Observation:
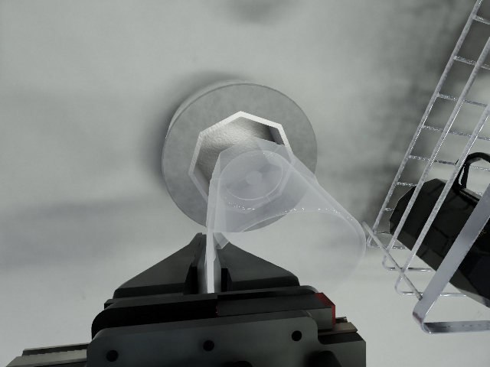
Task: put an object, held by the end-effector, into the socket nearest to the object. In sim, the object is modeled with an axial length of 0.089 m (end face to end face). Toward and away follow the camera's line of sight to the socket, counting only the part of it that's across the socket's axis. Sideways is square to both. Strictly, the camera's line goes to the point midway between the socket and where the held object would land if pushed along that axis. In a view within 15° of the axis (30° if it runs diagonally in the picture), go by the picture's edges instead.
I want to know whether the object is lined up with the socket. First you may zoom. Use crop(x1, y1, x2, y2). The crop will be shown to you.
crop(150, 50, 380, 280)
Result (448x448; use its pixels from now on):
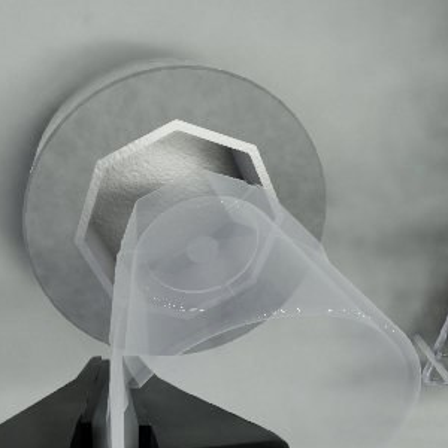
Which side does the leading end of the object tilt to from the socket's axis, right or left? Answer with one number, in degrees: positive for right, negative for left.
6
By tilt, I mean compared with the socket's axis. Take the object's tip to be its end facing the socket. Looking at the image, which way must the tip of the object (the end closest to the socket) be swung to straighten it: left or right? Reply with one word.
left
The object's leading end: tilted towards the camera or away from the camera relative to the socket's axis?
towards
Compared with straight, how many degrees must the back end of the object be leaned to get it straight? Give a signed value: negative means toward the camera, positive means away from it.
-10°
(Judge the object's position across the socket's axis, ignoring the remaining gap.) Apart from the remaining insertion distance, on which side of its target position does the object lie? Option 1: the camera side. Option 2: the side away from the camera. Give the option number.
2
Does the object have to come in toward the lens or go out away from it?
in
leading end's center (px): (200, 244)
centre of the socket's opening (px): (182, 228)
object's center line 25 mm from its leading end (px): (214, 282)
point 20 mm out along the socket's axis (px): (192, 247)
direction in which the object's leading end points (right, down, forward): [-0.17, -0.58, 0.80]
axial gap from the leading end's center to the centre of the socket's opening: 7 mm
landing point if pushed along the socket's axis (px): (197, 238)
